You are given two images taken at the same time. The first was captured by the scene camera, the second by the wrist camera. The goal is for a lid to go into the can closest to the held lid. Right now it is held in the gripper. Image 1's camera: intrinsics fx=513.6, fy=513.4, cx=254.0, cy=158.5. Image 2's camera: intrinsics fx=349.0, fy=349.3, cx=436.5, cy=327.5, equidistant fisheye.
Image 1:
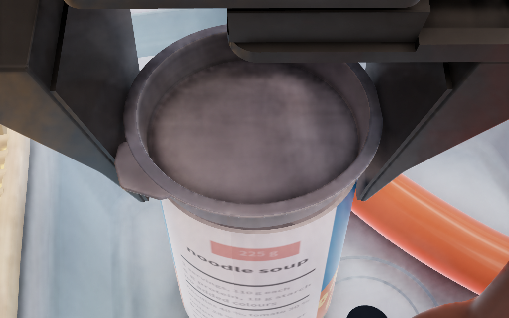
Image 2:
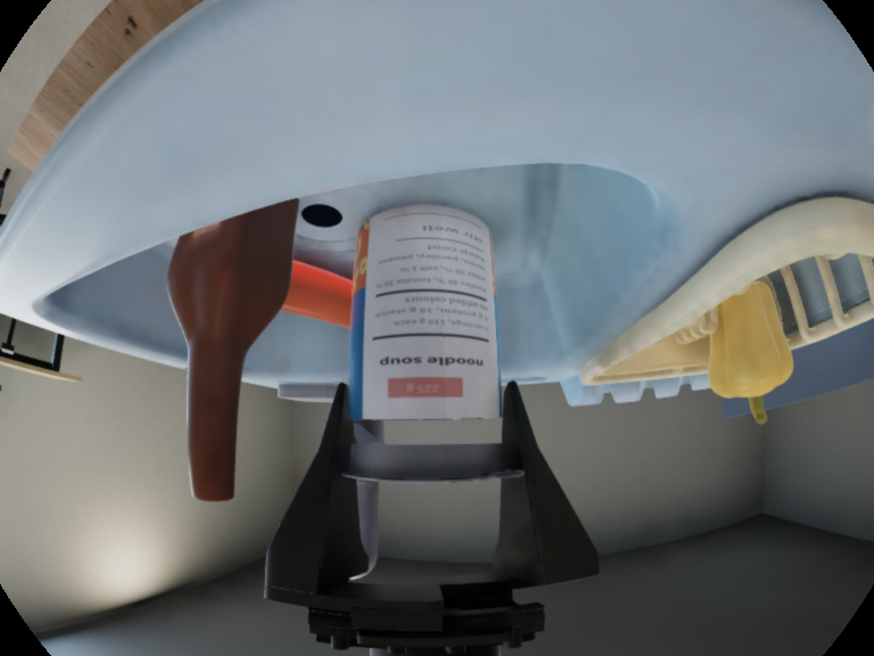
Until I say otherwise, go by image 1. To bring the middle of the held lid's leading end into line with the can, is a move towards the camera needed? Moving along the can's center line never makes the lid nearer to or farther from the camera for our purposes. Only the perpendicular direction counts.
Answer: No
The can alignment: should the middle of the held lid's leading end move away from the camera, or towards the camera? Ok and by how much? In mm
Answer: Away, 5.1 mm
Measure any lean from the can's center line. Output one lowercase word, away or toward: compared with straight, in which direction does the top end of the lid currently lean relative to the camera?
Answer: toward
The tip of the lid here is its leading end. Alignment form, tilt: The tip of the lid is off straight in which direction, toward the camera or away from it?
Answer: The tip is off straight by 5° away from the camera.
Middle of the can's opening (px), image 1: [256, 146]
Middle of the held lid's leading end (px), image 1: [253, 133]
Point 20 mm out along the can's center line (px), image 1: [256, 95]
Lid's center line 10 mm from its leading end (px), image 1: [253, 109]
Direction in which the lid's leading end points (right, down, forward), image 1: [0.00, 0.60, 0.80]
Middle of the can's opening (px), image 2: [425, 419]
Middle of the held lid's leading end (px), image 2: [427, 445]
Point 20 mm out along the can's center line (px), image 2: [426, 468]
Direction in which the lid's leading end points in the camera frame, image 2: [-0.02, -0.94, 0.35]
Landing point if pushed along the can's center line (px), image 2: [427, 419]
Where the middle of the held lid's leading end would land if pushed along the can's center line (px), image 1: [253, 158]
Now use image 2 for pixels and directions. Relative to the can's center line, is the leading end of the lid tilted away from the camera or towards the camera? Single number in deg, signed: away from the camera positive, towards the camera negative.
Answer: 5
